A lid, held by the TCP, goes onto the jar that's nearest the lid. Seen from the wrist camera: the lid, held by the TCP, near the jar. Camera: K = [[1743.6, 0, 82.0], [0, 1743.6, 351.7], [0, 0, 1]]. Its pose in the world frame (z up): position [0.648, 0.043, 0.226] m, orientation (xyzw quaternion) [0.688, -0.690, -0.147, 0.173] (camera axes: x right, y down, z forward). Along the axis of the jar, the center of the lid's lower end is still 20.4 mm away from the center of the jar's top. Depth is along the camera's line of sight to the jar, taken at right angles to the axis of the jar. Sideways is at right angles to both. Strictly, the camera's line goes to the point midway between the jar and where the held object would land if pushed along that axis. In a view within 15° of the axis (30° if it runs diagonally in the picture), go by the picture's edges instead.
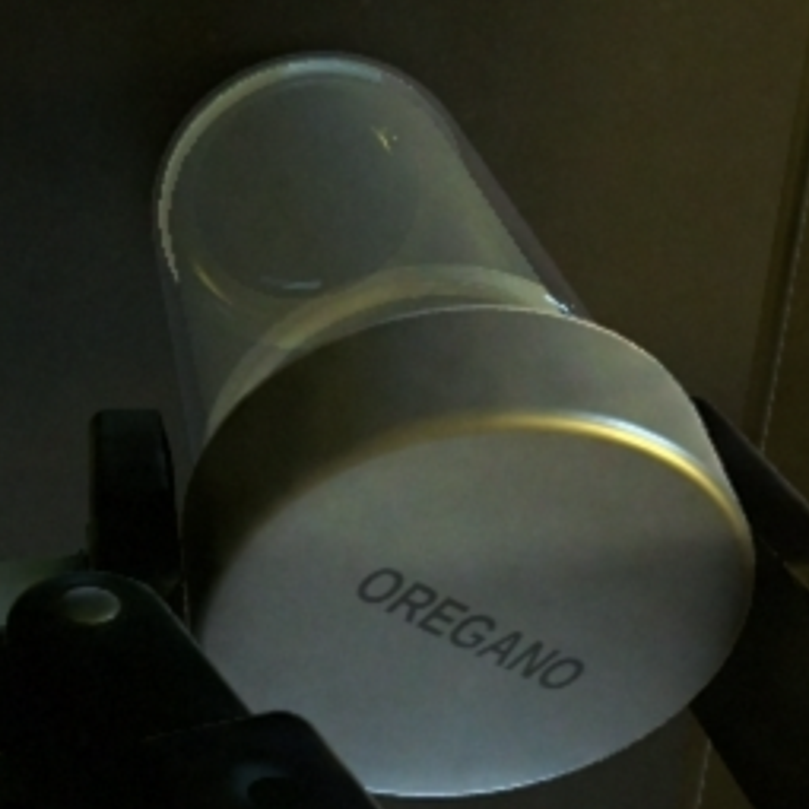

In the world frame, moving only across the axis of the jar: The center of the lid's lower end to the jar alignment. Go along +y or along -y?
-y
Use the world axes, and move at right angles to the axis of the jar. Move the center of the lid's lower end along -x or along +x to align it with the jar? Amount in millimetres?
8.9 mm -x
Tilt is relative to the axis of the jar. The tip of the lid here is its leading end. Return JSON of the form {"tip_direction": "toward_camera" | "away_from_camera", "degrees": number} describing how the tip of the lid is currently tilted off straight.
{"tip_direction": "toward_camera", "degrees": 11}
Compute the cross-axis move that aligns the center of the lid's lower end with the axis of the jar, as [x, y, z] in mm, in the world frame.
[-8.9, -3.7, 0.0]
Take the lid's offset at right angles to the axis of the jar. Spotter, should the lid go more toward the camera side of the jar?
No
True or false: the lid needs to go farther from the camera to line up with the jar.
True
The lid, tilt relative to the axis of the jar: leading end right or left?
Right
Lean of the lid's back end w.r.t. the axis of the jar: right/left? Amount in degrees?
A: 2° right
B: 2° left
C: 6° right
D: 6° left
D
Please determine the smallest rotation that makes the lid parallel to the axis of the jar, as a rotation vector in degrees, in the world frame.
[1, 13, 0]
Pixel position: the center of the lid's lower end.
[441, 509]
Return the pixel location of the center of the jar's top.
[424, 477]
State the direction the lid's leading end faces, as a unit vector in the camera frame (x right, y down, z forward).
[-0.02, -0.63, 0.78]
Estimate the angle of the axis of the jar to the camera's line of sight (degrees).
33
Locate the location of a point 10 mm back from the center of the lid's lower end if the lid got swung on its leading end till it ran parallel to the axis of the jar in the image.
[468, 573]
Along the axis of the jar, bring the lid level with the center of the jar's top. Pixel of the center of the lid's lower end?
[394, 398]
